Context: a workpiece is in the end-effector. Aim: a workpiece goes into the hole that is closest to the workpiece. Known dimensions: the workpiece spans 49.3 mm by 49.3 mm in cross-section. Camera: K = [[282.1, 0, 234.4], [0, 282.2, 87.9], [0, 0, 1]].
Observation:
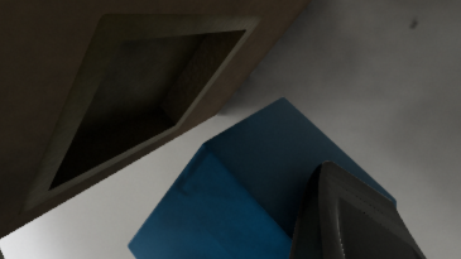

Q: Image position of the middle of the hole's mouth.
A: (159, 100)
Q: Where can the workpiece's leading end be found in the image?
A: (212, 163)
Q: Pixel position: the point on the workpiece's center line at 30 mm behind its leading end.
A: (279, 236)
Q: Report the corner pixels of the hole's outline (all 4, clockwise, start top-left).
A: (120, 41), (247, 29), (175, 125), (47, 191)
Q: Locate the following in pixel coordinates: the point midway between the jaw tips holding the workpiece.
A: (282, 241)
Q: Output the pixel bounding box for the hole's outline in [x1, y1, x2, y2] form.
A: [47, 29, 247, 191]
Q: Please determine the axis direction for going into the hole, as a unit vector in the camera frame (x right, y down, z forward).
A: [-0.69, -0.70, 0.19]
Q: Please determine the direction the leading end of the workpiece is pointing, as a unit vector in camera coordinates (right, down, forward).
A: [-0.69, -0.67, 0.26]
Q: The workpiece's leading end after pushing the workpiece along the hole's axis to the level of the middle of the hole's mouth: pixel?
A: (166, 111)
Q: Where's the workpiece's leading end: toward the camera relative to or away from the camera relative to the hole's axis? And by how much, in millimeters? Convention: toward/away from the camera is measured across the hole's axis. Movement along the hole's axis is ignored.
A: Away, 12.9 mm
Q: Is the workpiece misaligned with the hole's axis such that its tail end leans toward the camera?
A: Yes
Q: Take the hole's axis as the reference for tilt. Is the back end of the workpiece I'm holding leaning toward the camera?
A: Yes.
